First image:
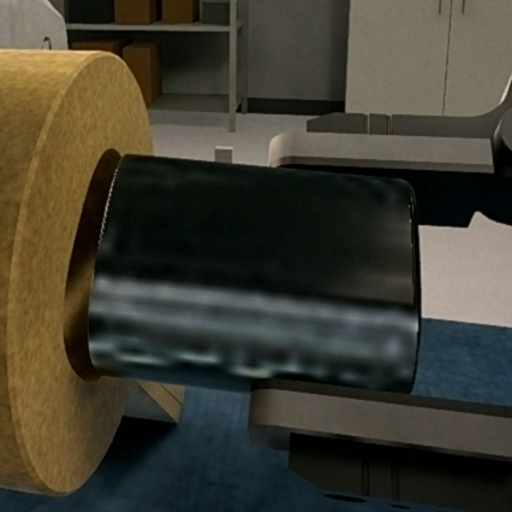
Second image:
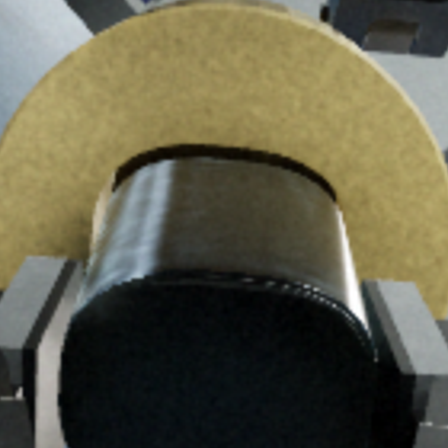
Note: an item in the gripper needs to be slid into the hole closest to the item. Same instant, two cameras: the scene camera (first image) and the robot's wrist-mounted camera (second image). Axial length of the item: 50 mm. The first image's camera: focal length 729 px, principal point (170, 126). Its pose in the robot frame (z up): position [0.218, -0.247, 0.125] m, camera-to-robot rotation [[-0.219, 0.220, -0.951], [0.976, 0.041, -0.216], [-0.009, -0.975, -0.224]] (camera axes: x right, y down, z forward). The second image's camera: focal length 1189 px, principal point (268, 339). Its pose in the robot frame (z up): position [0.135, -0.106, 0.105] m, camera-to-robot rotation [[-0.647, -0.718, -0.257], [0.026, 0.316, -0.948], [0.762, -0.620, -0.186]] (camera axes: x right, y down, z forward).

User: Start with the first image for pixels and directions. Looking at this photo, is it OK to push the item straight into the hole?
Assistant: Not yet. Tilt the item's tail end 5° towards the camera, pivoting on its leading end. Then push it straight in.
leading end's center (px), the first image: (115, 262)
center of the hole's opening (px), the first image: (104, 263)
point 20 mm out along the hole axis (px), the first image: (215, 273)
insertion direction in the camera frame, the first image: [-0.97, -0.04, 0.23]
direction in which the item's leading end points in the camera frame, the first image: [-0.99, -0.08, 0.14]
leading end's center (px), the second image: (222, 259)
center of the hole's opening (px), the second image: (219, 254)
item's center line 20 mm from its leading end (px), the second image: (220, 307)
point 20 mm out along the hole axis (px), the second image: (216, 288)
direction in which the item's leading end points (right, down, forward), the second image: [-0.03, -0.40, 0.92]
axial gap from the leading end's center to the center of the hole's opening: 1.9 mm
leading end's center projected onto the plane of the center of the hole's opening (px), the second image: (222, 256)
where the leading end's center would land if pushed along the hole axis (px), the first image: (105, 261)
